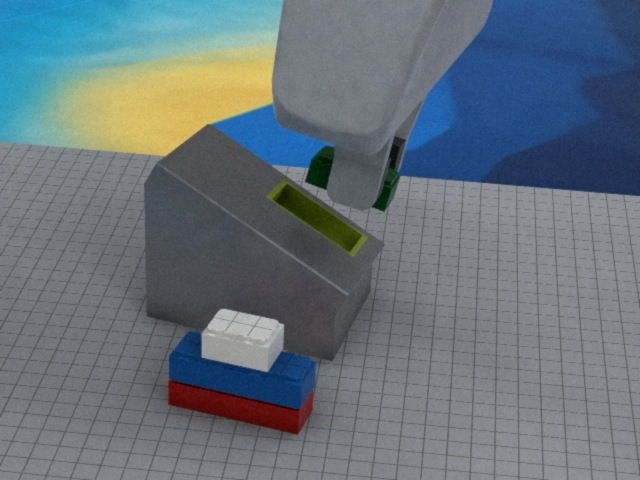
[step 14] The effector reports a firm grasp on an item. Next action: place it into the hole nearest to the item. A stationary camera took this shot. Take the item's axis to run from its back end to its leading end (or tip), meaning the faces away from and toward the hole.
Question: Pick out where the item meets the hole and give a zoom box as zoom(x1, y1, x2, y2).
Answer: zoom(230, 130, 420, 320)
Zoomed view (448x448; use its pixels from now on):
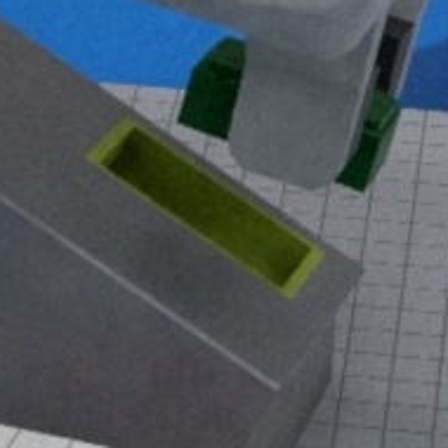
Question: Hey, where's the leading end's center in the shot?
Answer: (281, 142)
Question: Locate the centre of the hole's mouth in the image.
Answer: (206, 206)
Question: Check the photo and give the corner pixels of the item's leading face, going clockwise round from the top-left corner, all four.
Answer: (201, 93), (385, 162), (363, 193), (175, 122)
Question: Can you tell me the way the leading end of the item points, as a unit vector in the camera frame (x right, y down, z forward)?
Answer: [-0.27, 0.87, 0.40]
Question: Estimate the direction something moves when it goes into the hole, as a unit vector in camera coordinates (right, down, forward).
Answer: [-0.49, 0.75, 0.44]
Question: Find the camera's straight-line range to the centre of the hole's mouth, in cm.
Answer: 57.5 cm
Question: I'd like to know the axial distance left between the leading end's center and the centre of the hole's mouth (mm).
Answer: 17 mm
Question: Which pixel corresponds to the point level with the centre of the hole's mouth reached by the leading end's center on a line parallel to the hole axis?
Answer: (226, 226)
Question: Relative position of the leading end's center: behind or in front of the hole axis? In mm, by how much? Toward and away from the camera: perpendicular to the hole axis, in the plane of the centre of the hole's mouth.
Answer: In front, 2 mm
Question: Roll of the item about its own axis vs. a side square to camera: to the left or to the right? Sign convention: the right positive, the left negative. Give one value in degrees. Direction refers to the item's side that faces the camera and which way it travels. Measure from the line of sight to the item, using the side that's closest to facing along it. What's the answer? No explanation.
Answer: -8
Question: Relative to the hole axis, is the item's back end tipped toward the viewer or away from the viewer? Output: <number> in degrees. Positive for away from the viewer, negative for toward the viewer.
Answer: 1
